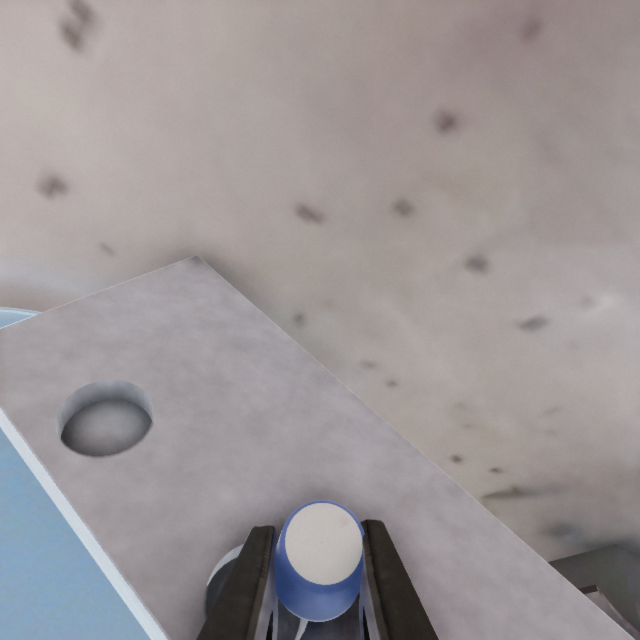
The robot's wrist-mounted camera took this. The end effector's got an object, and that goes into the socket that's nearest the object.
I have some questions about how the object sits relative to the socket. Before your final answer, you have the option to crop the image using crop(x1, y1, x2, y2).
crop(160, 330, 470, 640)
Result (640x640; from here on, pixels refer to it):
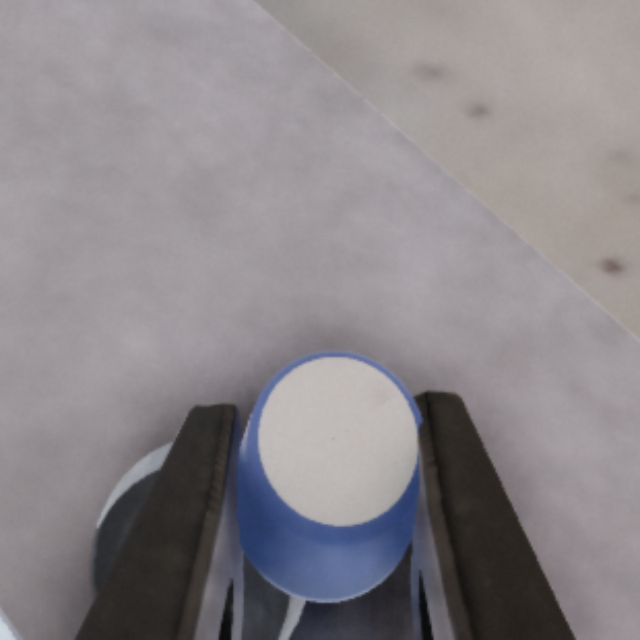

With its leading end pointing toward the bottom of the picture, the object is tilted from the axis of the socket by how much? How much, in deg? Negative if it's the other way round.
0.9

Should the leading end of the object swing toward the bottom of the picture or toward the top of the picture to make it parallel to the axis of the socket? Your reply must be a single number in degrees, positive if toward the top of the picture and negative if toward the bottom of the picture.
0.9

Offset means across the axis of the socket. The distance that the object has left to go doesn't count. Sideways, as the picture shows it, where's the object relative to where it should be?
Too far right

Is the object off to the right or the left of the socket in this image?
The right

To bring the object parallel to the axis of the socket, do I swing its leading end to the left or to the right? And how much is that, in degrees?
10.0° left

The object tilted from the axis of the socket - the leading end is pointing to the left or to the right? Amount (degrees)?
10.0° right

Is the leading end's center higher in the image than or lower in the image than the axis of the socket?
higher

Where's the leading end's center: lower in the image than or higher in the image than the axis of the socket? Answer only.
higher
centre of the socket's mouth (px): (204, 553)
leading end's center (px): (323, 492)
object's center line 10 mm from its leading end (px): (333, 457)
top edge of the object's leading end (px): (324, 396)
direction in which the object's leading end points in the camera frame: [-0.09, 0.72, 0.69]
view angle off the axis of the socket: 15.9°
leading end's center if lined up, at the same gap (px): (220, 528)
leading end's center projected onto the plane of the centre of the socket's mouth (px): (302, 518)
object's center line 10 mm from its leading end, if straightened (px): (350, 460)
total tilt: 10.0°
